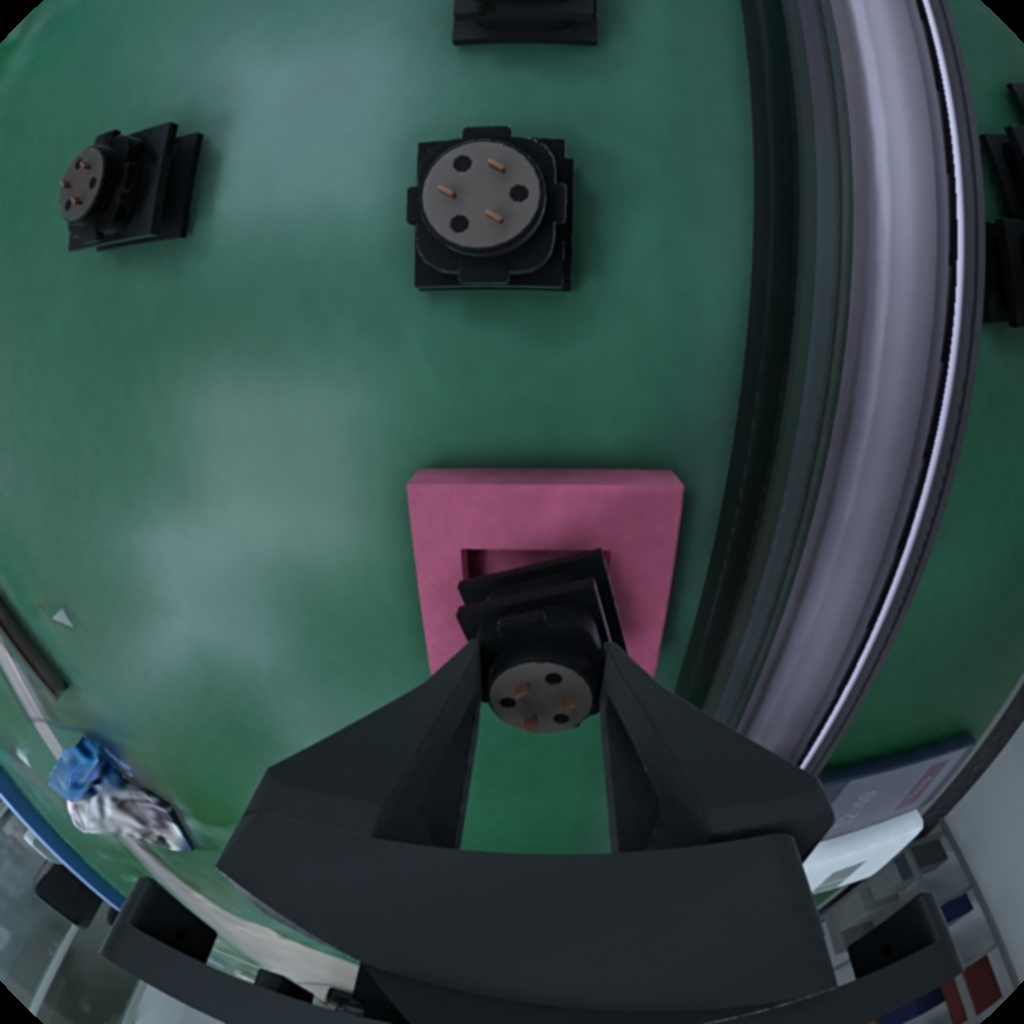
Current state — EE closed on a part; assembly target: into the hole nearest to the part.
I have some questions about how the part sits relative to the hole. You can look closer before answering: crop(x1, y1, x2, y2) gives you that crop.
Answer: crop(380, 430, 730, 780)
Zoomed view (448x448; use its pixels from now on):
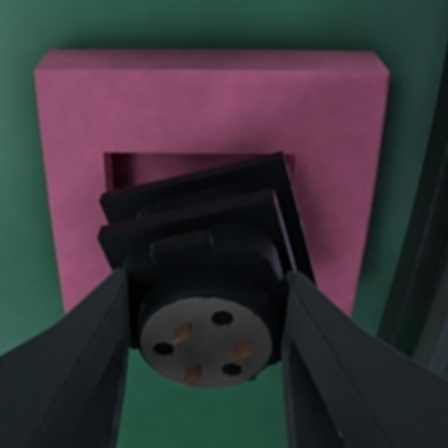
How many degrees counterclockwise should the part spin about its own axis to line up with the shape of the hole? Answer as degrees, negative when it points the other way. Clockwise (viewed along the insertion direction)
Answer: -17
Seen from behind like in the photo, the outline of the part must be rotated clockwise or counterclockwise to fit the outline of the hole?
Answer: clockwise
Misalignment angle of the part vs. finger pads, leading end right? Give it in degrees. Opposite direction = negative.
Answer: 3
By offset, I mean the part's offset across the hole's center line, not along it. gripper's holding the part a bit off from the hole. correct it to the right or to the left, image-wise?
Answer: to the left
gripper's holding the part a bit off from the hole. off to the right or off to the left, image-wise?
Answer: to the right
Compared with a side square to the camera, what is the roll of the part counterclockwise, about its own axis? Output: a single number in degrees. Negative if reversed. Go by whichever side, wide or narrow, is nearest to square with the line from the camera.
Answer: 19
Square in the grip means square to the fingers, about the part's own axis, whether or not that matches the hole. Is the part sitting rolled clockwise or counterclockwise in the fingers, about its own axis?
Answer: counterclockwise
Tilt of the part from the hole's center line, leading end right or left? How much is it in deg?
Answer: right, 2°
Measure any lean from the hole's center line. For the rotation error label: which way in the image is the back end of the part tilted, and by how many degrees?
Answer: Left, 2°
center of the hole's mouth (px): (198, 228)
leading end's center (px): (214, 242)
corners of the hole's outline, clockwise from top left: (103, 151), (295, 153), (282, 293), (114, 290)
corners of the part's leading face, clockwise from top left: (100, 192), (283, 149), (318, 286), (156, 317)
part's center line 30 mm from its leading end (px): (207, 327)
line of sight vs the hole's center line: 34°
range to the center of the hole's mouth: 15.6 cm
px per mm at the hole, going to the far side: 3.3
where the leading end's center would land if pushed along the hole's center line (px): (214, 228)
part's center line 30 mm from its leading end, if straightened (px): (213, 326)
